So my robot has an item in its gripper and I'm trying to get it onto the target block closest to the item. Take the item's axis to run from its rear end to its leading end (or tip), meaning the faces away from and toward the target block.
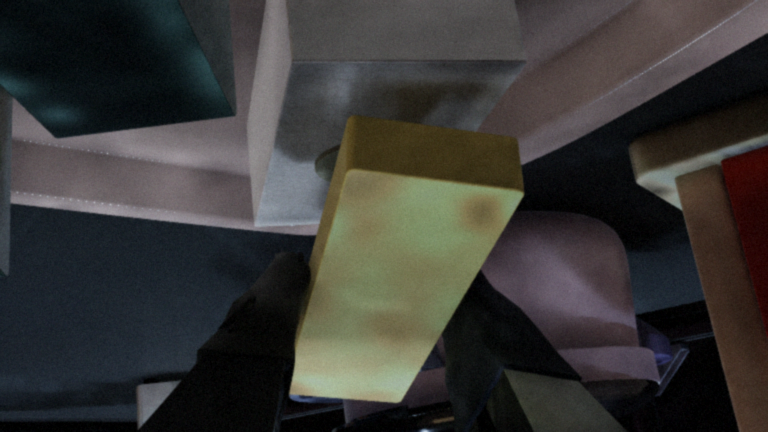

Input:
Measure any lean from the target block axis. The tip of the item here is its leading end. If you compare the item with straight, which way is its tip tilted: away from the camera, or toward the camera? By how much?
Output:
Away from the camera, 17 degrees
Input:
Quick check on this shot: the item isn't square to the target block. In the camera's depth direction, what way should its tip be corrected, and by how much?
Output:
Toward the camera, 17°
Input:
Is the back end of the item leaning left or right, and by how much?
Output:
Left, 6°
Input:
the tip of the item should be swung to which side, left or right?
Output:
left
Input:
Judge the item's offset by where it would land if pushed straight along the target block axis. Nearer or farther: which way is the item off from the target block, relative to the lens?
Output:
Farther
